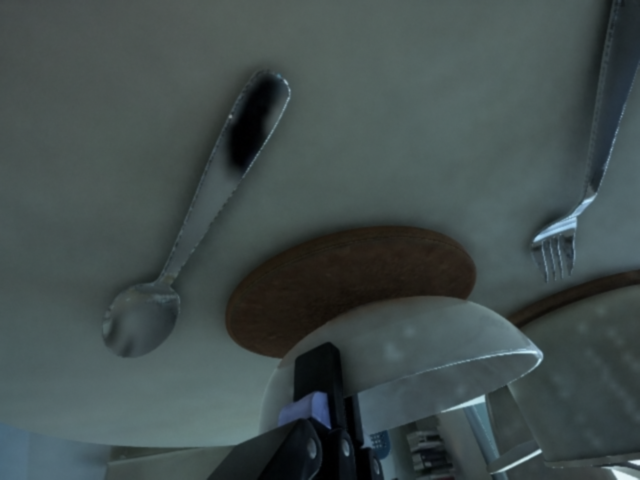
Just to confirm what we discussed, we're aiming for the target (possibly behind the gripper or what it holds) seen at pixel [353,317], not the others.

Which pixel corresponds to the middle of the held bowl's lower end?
(369, 329)
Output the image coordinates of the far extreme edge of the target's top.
(364, 353)
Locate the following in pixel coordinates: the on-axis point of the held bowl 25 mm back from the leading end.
(381, 362)
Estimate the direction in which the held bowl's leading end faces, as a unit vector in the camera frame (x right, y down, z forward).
[-0.22, -0.74, 0.64]
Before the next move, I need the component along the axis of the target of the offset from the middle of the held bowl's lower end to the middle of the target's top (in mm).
8.6
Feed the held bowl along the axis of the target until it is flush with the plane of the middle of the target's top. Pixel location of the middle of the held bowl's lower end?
(366, 318)
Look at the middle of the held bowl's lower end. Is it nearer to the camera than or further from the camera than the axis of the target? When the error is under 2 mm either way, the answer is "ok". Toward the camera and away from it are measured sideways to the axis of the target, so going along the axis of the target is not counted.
further
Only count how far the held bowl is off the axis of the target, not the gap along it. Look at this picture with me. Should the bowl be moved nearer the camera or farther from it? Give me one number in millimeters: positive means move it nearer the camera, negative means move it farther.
+8.8 mm
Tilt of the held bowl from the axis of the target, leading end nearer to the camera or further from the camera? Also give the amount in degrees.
0 degrees
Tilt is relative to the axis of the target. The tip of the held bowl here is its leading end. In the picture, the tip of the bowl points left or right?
left
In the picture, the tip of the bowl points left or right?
left
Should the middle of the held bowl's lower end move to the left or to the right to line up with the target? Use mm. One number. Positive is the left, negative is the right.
9.9
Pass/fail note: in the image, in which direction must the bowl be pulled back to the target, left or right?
Left
